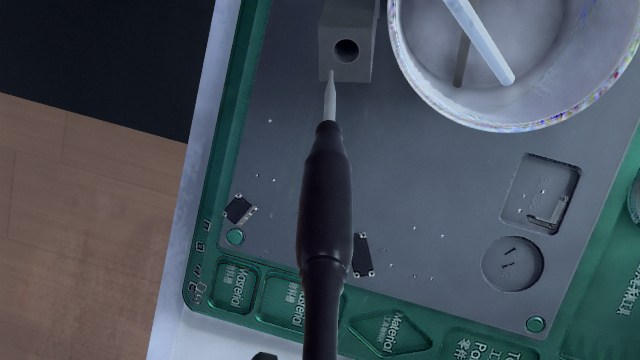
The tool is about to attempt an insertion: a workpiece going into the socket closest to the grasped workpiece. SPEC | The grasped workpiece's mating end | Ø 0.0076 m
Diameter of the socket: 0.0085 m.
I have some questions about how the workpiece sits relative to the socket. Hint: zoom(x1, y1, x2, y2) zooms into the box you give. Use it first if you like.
zoom(280, 20, 400, 140)
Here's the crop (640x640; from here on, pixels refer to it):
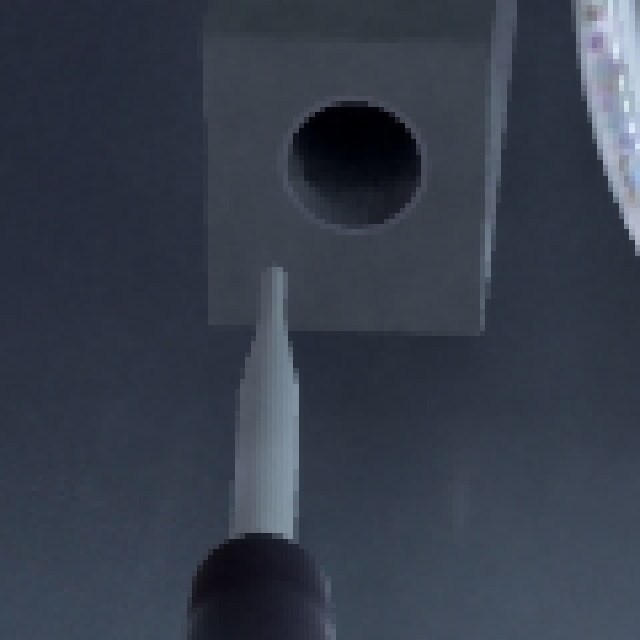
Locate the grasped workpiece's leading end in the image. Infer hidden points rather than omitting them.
(273, 267)
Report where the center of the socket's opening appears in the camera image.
(353, 165)
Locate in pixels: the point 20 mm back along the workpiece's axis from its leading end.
(267, 439)
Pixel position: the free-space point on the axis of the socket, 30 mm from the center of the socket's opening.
(308, 397)
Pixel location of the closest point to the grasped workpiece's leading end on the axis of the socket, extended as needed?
(338, 244)
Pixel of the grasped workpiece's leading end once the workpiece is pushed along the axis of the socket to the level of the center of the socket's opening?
(292, 188)
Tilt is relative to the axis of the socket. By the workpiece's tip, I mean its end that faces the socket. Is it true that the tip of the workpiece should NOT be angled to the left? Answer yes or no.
yes
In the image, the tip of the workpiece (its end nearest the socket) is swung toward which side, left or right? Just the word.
left
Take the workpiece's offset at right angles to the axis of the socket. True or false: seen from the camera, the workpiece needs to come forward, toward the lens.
True
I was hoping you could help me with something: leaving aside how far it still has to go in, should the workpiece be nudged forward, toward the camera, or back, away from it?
forward
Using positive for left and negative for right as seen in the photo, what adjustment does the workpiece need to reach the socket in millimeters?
-3.5 mm
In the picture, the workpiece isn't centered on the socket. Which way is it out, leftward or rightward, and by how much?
Leftward, 3.5 mm
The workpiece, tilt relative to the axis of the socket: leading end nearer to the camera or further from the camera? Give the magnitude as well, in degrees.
0°
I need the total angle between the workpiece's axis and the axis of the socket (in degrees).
5
